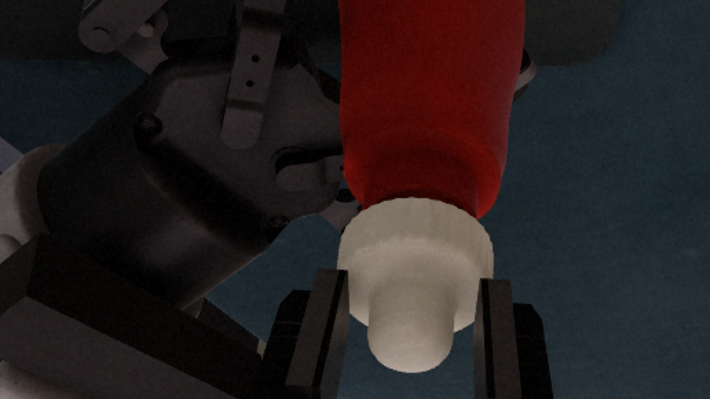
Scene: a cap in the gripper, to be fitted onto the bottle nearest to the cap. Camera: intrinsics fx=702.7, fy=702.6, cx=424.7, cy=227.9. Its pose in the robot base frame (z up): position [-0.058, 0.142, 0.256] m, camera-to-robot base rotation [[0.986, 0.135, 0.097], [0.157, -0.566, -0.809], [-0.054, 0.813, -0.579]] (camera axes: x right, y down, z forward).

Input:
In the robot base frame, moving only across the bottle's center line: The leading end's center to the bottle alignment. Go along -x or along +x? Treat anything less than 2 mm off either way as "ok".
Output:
ok

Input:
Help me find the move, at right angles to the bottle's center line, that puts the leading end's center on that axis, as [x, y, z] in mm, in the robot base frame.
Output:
[-0.2, 2.1, 0.0]

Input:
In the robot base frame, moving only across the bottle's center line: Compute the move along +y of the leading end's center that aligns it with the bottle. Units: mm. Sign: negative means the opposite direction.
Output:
2.1

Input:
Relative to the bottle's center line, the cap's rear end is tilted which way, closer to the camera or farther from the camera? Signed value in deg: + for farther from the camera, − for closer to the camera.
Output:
-9

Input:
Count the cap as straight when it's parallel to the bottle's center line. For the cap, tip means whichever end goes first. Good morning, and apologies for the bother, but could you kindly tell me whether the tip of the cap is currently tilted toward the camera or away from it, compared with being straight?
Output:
Away

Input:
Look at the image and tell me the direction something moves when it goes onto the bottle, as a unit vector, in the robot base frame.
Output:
[0.00, 0.00, -1.00]

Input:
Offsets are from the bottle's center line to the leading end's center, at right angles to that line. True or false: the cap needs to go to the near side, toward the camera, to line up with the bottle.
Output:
True

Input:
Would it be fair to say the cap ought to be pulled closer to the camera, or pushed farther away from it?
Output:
pulled

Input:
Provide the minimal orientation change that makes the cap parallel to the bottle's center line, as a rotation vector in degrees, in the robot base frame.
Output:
[9, 1, 0]
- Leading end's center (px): [416, 252]
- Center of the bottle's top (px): [418, 222]
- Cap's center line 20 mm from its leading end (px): [411, 315]
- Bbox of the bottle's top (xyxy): [360, 185, 477, 254]
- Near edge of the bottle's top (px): [421, 185]
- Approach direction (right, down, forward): [0.05, -0.81, 0.58]
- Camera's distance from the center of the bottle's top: 18.1 cm
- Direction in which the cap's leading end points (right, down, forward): [0.04, -0.71, 0.70]
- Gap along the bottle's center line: 8.0 mm
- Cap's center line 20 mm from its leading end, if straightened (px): [411, 323]
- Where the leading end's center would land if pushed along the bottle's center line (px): [418, 227]
